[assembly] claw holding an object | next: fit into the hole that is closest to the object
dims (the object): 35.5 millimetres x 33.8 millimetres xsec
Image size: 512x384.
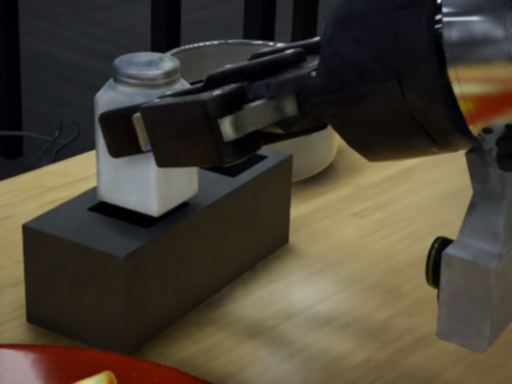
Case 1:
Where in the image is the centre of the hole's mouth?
(138, 206)
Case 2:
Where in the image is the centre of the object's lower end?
(147, 196)
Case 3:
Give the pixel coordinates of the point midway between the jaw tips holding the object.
(132, 125)
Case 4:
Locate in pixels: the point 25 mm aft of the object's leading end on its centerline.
(147, 147)
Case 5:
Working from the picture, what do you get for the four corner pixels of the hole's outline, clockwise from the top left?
(85, 209), (129, 185), (190, 203), (147, 229)
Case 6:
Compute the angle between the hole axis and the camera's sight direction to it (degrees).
65
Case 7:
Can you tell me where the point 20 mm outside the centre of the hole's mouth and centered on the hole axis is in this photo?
(138, 167)
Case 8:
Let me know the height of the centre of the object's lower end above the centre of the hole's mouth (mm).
4.6
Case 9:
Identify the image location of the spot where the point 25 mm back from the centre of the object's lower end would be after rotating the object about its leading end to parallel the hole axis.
(147, 147)
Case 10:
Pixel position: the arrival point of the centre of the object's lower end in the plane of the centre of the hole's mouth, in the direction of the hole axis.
(147, 205)
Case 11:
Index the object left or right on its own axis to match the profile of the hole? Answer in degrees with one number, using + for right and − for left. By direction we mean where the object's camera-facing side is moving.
0
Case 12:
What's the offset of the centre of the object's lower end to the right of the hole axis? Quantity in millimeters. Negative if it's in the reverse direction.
4.4
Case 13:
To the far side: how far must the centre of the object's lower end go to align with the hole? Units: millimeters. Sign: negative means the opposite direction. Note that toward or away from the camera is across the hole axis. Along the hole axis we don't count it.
-1.4
